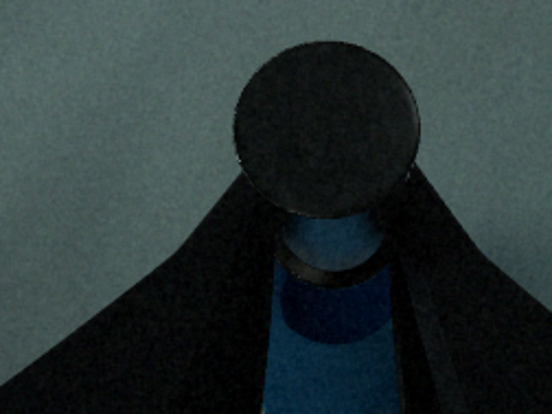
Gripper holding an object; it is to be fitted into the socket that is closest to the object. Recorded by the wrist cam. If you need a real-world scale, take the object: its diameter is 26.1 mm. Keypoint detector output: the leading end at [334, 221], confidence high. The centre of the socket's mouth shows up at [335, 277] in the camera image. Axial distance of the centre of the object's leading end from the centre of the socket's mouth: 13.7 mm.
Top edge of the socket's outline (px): [335, 211]
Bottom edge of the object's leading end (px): [334, 290]
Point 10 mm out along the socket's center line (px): [335, 268]
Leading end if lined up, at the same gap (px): [334, 264]
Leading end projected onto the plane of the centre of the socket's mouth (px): [334, 237]
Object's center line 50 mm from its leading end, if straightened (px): [328, 124]
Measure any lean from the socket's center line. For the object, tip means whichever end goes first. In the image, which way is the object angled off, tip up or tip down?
Tip up
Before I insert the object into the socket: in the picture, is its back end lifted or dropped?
Dropped
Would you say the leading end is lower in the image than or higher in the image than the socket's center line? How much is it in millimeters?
Higher, 8.4 mm
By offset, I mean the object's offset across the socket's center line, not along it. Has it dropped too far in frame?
No
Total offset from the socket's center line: 8.4 mm
